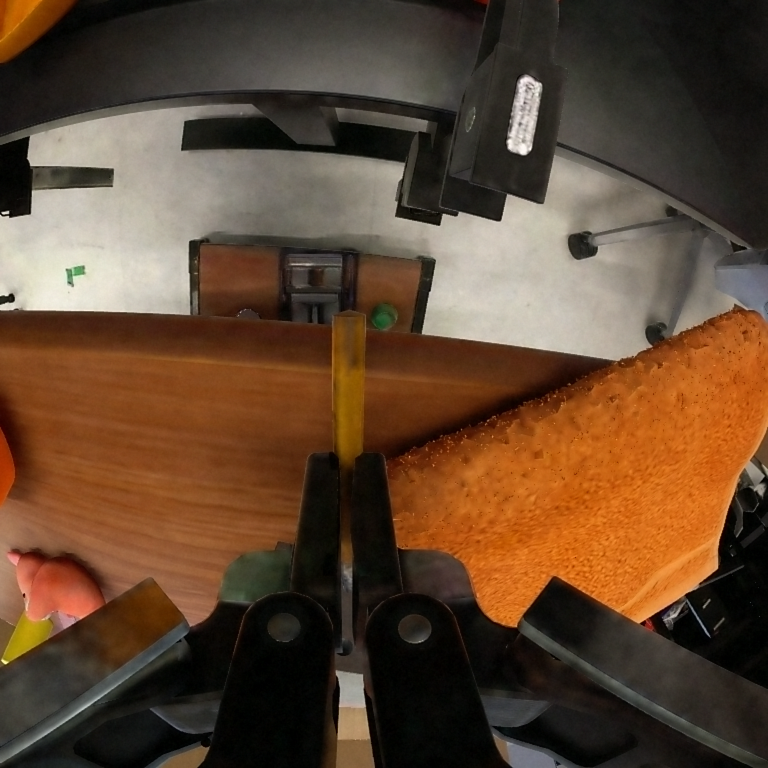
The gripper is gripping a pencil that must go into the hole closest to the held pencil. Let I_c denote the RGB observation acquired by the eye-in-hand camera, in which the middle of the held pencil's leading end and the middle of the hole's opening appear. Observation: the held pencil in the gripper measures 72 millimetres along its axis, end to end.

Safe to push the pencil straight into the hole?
No. Tilt the pencil's tail end 5 deg right and 9 deg toward the camera, pivoting on its leading end. Move the pencil 3.5 mm toward the camera. Then slide it straight in.
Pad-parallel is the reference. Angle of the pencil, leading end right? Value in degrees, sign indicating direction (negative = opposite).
0
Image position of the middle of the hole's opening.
[343, 647]
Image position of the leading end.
[349, 588]
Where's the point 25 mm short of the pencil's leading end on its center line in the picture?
[348, 517]
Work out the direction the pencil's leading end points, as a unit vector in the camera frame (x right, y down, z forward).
[-0.04, 0.95, 0.30]
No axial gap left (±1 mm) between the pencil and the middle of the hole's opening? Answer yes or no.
No
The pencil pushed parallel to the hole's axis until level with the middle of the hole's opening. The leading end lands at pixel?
[343, 638]
